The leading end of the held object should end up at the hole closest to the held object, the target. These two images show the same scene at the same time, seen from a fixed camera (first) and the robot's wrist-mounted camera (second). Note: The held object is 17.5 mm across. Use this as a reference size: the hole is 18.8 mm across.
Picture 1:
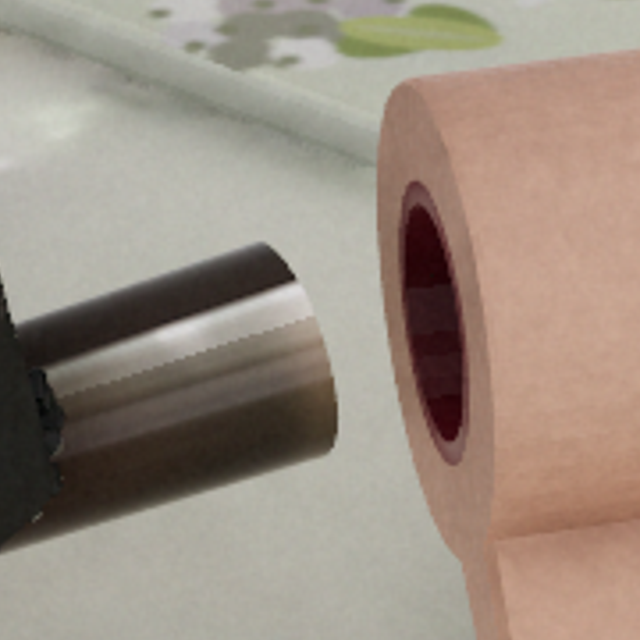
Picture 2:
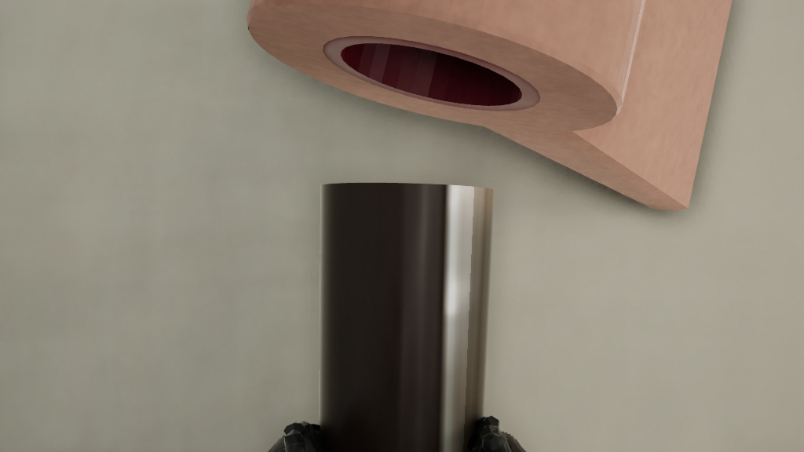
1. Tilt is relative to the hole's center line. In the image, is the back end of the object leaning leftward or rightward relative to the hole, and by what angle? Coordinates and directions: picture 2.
Rightward, 11.9°
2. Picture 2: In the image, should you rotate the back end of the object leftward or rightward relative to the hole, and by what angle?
Leftward, 11.9°
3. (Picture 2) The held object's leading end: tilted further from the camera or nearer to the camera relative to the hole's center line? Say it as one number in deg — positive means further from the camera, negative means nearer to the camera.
-4.1
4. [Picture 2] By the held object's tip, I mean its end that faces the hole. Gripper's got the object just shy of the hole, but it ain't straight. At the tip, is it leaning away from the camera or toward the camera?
Toward
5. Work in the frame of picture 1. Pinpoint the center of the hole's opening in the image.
[433, 323]
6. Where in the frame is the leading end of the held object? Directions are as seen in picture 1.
[288, 349]
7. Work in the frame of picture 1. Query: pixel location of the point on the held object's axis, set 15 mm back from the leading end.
[111, 406]
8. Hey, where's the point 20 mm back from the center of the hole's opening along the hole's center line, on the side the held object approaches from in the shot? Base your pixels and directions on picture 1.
[182, 358]
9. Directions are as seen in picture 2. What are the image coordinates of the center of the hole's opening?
[430, 76]
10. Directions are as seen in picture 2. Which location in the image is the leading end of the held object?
[407, 188]
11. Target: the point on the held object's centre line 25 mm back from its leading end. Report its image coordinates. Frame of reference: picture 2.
[400, 436]
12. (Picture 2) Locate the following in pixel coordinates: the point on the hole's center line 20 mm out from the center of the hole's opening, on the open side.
[385, 268]
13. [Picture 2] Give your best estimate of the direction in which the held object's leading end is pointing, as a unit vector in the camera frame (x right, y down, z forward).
[0.03, -1.00, 0.02]
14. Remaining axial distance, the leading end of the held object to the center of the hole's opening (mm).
11.6 mm
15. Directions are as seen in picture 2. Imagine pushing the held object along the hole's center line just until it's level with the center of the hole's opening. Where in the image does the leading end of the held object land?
[433, 78]
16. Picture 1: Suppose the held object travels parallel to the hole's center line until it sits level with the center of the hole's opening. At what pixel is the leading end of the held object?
[434, 329]
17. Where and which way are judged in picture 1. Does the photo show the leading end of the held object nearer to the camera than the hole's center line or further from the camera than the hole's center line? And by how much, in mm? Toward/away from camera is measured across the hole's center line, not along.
Nearer, 0.1 mm
